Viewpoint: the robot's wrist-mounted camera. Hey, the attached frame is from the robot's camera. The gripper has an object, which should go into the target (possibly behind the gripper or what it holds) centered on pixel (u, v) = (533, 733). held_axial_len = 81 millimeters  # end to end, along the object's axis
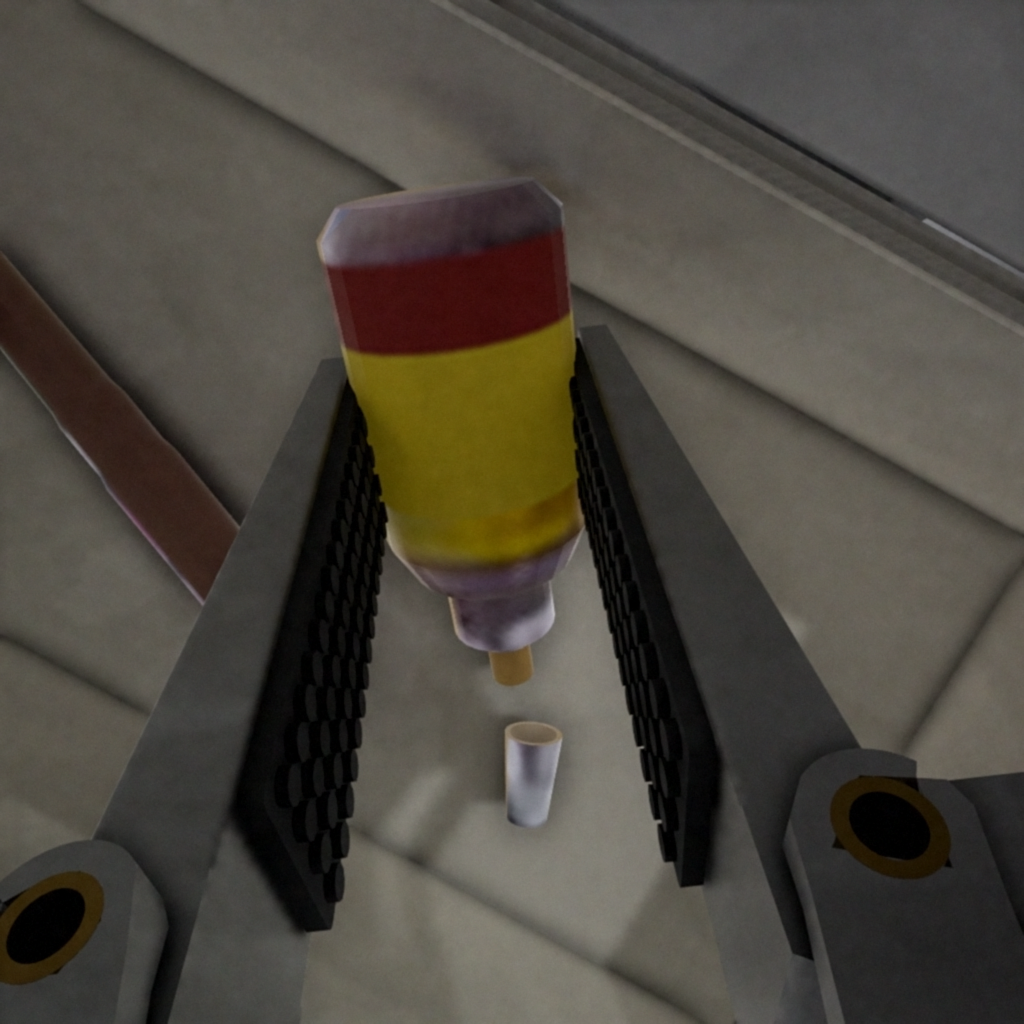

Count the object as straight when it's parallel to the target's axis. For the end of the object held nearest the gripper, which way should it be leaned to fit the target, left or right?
right
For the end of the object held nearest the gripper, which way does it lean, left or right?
left
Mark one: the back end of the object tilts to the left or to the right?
left
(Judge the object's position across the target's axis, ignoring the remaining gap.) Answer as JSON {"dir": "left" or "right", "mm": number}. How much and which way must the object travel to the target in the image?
{"dir": "right", "mm": 4.6}
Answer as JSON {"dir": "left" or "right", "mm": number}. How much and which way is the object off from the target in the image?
{"dir": "left", "mm": 4.6}
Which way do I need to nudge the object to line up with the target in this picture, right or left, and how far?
Right, 4.6 mm
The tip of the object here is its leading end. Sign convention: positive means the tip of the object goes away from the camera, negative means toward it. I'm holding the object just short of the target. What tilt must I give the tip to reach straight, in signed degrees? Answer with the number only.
-22
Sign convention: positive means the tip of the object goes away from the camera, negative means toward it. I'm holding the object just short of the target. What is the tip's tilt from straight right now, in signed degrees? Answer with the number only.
22
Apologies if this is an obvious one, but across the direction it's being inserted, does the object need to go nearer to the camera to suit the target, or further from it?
further
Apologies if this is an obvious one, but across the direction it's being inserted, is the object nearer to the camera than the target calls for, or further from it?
nearer
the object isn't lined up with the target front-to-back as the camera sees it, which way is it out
forward, toward the camera
